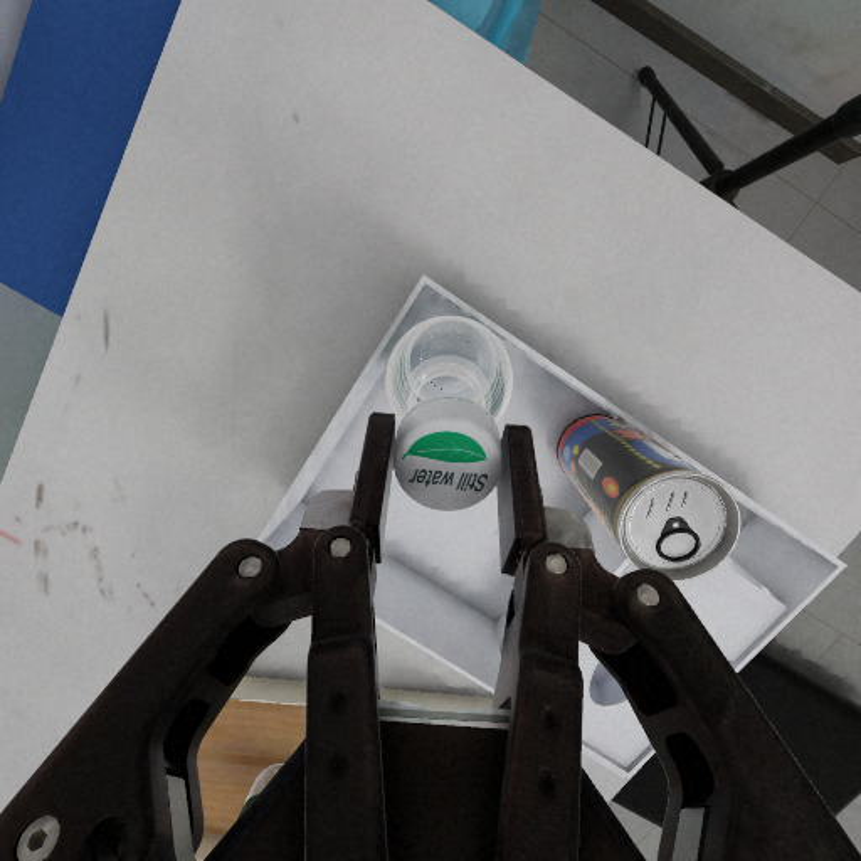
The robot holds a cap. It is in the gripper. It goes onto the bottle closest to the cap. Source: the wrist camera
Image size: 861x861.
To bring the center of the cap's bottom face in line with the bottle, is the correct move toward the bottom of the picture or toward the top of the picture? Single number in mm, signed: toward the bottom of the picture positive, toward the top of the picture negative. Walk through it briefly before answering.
Leading end at [447, 442], bottle at [445, 409]
Gap along the axis ≈ 5.5 mm
Pushed straight on, it lands at [447, 438]
Its miss has a component of 28.9 px toward the bottom of the picture
Scale that way ≈ 3.0 px/mm
Offset = 28.9 / 3.0 = 9.6 mm
=> -9.6
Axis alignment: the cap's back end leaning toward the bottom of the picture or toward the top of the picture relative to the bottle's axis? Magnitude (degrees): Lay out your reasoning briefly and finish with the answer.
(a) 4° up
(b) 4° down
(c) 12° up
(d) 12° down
Leading end at [447, 442]
10 mm back along its center line: [447, 457]
If it were straight, that would be at [447, 451]
The difference has a component of 6.4 px toward the bottom of the picture
At about 3.25 px/mm, that's 6.4 / 3.25 = 2.0 mm
Its back end leans asin(2.0 / 10) = 12° that way, so its leading end points toward the top of the picture
=> d
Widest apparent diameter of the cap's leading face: 103 px
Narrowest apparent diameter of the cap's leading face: 92 px
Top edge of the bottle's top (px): [446, 369]
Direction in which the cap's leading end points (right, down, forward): [0.03, -0.42, 0.91]
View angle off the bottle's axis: 11°
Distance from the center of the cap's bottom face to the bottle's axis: 9.7 mm
